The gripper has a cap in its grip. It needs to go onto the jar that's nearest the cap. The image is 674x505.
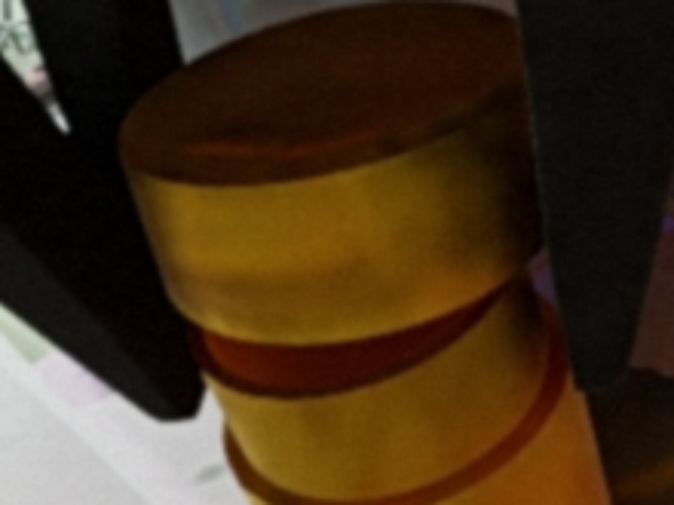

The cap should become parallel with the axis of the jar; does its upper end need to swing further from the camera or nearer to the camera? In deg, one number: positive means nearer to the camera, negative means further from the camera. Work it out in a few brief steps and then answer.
Leading end at (360,220)
10 mm back along its center line: (327,90)
If it were straight, that would be at (312,97)
The difference has a component of 2.3 px further from the camera
At about 6.28 px/mm, that's 2.3 / 6.28 = 0.4 mm
Its upper end leans asin(0.4 / 10) = 2° that way, so its leading end points nearer to the camera
Answer: +2
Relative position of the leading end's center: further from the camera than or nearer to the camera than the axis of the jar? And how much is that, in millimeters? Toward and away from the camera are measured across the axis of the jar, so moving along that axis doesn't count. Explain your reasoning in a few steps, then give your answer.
Leading end at (360,220), jar at (348,277)
Gap along the axis ≈ 3.2 mm
Pushed straight on, it lands at (374,256)
Its miss has a component of 9.6 px further from the camera
Scale that way ≈ 7.75 px/mm
Offset = 9.6 / 7.75 = 1.2 mm
Answer: further, 1.2 mm
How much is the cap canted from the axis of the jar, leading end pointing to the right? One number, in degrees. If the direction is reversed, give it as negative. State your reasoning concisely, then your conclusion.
Leading end at (360,220)
10 mm back along its center line: (327,90)
If it were straight, that would be at (312,97)
The difference has a component of 16.5 px to the right
At about 15.28 px/mm, that's 16.5 / 15.28 = 1.1 mm
Its upper end leans asin(1.1 / 10) = 6° that way, so its leading end points to the left
Answer: -6
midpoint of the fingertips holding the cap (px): (389,351)
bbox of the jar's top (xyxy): [187, 177, 518, 398]
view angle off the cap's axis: 61 deg
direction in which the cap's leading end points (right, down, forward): [0.24, 0.84, 0.49]
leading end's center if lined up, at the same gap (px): (333,240)
